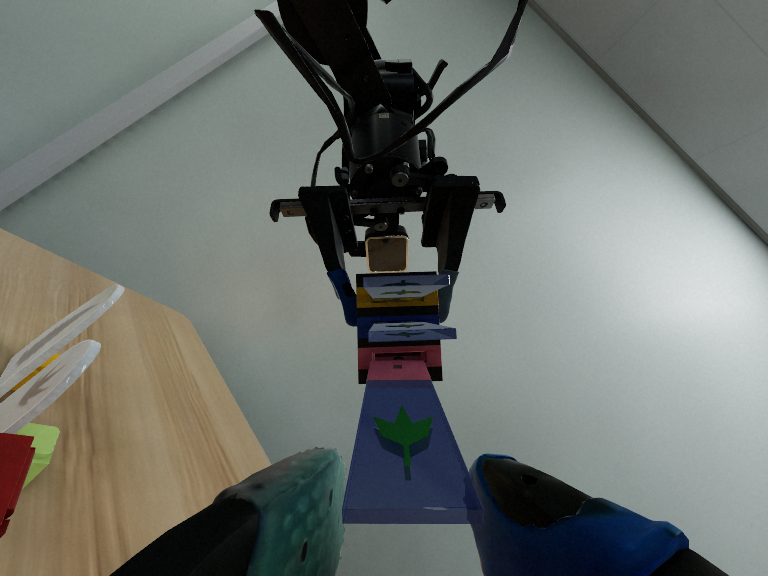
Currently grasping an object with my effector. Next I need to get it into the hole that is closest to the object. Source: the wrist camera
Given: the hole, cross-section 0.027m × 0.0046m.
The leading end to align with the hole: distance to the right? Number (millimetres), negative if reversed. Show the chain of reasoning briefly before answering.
Leading end at (396, 363), hole at (400, 356)
Gap along the axis ≈ 9.6 mm
Pushed straight in, it lands at (396, 360)
Its miss has a component of 4.0 px to the left
Scale that way ≈ 1.91 px/mm
Offset = 4.0 / 1.91 = 2.1 mm
Final answer: 2.1

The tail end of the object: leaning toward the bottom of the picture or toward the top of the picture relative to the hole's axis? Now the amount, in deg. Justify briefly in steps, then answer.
Leading end at (396, 363)
50 mm back along its center line: (403, 427)
If it were straight, that would be at (405, 398)
The difference has a component of 29.9 px toward the bottom of the picture
At about 3.66 px/mm, that's 29.9 / 3.66 = 8.2 mm
Its tail end leans asin(8.2 / 50) = 9° that way, so its leading end points toward the top of the picture
Final answer: down, 9 deg

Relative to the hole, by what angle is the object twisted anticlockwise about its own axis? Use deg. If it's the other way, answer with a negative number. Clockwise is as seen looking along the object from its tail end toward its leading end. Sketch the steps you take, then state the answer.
Across its leading end, its midline runs from (370, 363) to (423, 363)
Matched to the hole, that would run from (370, 364) to (423, 363)
So it's rolled about 1° clockwise
Final answer: -1

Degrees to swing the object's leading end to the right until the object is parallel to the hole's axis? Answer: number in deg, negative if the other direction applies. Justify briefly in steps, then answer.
Leading end at (396, 363)
50 mm back along its center line: (403, 427)
If it were straight, that would be at (405, 398)
The difference has a component of 2.3 px to the left
At about 3.5 px/mm, that's 2.3 / 3.5 = 0.7 mm
Its tail end leans asin(0.7 / 50) = 1° that way, so its leading end points to the right
Final answer: -1

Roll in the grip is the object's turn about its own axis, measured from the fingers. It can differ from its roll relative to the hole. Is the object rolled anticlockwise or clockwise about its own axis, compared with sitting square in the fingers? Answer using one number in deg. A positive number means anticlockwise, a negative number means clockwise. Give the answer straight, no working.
0

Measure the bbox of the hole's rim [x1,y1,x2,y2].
[374, 351, 426, 362]

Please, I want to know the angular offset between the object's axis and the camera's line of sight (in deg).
21 deg

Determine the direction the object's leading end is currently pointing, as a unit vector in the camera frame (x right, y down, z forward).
[0.01, -0.06, 1.00]

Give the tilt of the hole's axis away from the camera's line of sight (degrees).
10 deg

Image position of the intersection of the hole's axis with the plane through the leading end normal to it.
(401, 360)
